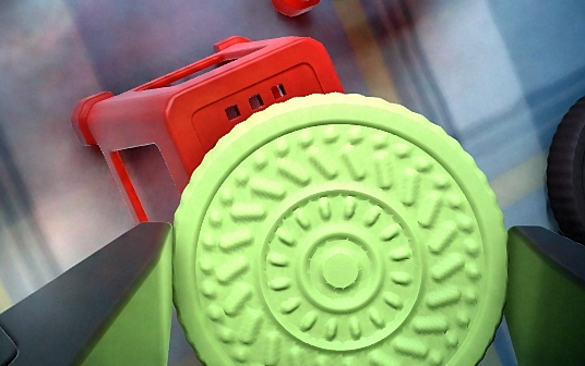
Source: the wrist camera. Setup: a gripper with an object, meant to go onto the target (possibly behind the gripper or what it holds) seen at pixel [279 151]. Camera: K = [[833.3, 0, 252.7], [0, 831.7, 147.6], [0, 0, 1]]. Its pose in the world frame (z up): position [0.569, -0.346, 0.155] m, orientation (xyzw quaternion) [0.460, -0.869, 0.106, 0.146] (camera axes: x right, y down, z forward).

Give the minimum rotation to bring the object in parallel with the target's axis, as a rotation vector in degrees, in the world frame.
[22, -4, 0]
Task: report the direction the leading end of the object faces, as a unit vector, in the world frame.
[-0.07, -0.38, -0.92]
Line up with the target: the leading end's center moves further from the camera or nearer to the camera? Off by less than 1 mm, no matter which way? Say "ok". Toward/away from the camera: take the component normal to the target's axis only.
nearer
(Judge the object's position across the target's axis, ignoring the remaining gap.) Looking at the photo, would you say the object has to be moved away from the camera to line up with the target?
No
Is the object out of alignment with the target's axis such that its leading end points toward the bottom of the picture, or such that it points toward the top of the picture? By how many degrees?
9.6 degrees up
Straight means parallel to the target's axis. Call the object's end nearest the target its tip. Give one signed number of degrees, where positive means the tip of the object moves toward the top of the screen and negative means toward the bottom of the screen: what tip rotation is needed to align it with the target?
-9.6
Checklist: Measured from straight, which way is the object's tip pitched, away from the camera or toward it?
The tip is pitched 20.5° away from the camera.
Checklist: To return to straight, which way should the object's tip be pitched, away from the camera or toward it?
The tip should be pitched 20.5° toward the camera.
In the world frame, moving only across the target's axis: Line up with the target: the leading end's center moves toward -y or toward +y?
-y
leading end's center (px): [334, 257]
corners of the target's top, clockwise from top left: [153, 99], [320, 26], [392, 198], [235, 283]
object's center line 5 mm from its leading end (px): [338, 265]
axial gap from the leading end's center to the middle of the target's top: 11.1 mm
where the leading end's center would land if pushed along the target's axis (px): [301, 251]
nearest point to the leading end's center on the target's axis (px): [310, 147]
